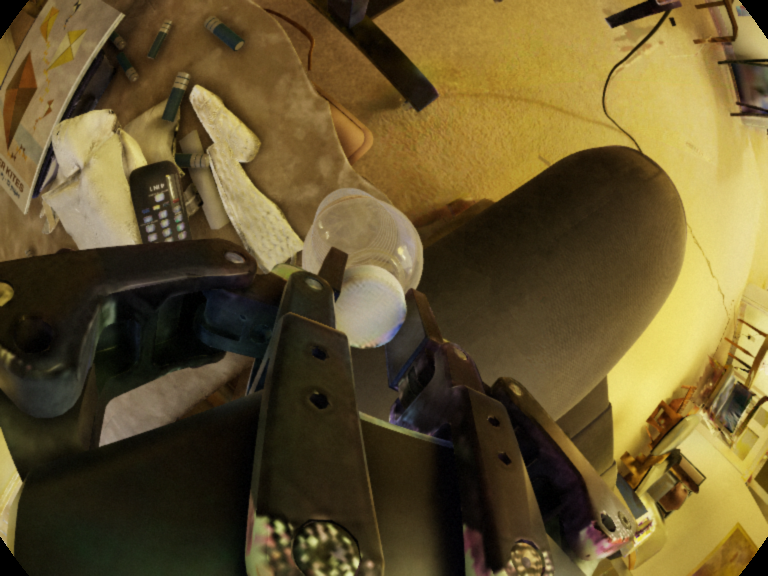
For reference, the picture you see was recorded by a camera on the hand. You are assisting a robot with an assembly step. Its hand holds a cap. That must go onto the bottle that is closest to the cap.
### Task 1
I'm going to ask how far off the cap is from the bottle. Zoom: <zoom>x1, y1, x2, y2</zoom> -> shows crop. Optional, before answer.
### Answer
<zoom>290, 230, 420, 360</zoom>
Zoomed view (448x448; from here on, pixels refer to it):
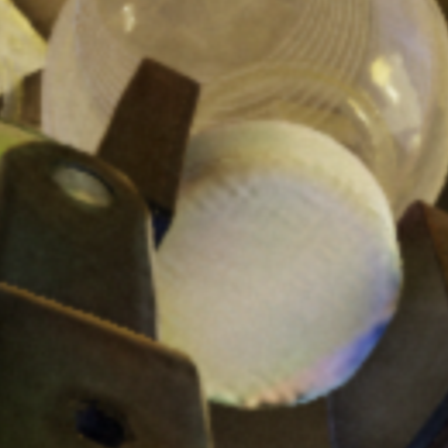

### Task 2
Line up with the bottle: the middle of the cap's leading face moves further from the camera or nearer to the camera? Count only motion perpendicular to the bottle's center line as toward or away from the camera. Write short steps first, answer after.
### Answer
Leading end at [258, 248], bottle at [293, 214]
Gap along the axis ≈ 9.7 mm
Pushed straight on, it lands at [249, 214]
Its miss has a component of 13.8 px nearer to the camera
Scale that way ≈ 7.94 px/mm
Offset = 13.8 / 7.94 = 1.7 mm
Answer: further
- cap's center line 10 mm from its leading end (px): [258, 290]
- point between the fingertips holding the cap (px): [267, 216]
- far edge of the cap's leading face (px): [296, 360]
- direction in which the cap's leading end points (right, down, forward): [-0.05, -0.38, 0.92]
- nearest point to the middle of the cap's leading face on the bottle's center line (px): [306, 247]
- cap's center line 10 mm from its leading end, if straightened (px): [270, 288]
